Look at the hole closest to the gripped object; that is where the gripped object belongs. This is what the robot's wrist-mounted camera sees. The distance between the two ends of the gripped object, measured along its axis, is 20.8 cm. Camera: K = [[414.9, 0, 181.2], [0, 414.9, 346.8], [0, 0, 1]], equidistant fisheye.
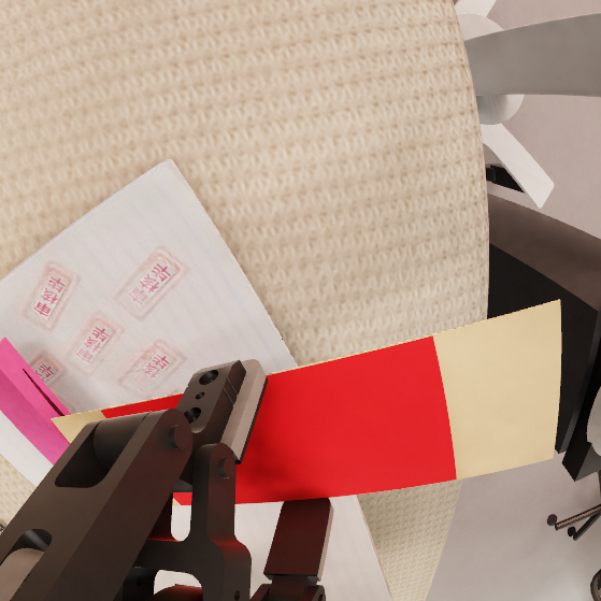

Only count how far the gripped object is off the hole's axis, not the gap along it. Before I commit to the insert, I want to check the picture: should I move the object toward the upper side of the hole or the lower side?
Move it toward the upper side in the picture.

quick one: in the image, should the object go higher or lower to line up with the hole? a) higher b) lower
a

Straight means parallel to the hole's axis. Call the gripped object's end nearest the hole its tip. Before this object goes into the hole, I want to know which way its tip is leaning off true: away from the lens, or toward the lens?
Toward the lens

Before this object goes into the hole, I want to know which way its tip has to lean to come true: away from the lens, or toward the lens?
Away from the lens

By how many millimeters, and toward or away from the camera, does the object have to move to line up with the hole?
6.5 mm toward the camera.

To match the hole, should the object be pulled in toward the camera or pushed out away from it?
Pulled in

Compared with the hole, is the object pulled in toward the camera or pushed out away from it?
Pushed out
